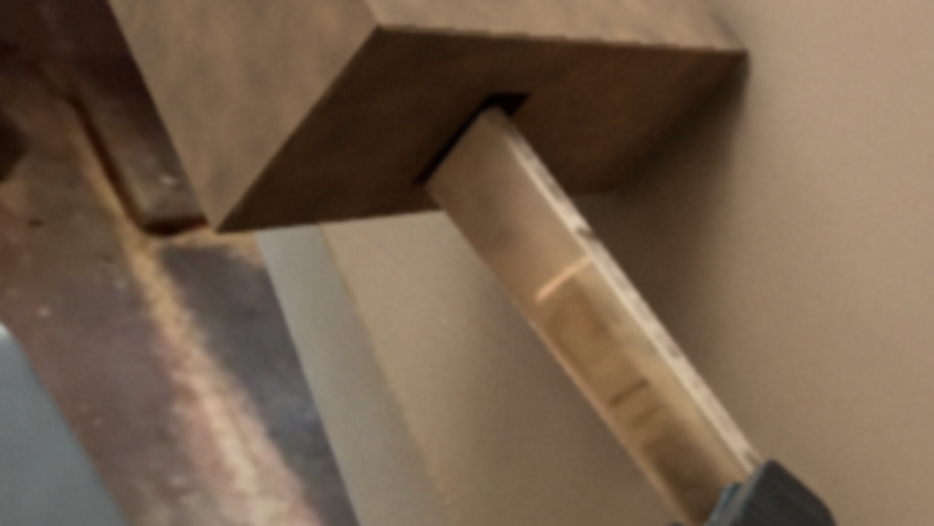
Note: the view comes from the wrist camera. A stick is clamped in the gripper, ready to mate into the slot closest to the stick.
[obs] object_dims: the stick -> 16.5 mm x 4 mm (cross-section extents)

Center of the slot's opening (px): (470, 139)
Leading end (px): (458, 140)
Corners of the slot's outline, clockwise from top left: (490, 92), (532, 92), (452, 181), (409, 185)
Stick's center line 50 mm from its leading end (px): (677, 423)
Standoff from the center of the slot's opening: 2.0 mm
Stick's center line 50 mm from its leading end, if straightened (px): (638, 450)
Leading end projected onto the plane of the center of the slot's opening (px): (452, 129)

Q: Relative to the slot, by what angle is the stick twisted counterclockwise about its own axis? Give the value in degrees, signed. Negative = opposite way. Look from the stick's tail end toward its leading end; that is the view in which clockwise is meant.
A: 1.7

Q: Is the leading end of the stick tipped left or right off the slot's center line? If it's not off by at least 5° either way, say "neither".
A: Left

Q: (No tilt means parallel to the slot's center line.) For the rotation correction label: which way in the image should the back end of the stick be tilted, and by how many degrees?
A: Left, 7.2°

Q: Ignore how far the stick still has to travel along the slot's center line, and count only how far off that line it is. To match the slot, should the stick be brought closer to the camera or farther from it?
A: Farther

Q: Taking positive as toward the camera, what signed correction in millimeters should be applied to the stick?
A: -6.1 mm

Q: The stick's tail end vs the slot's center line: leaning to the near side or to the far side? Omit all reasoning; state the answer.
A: Far side
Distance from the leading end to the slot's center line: 6.3 mm
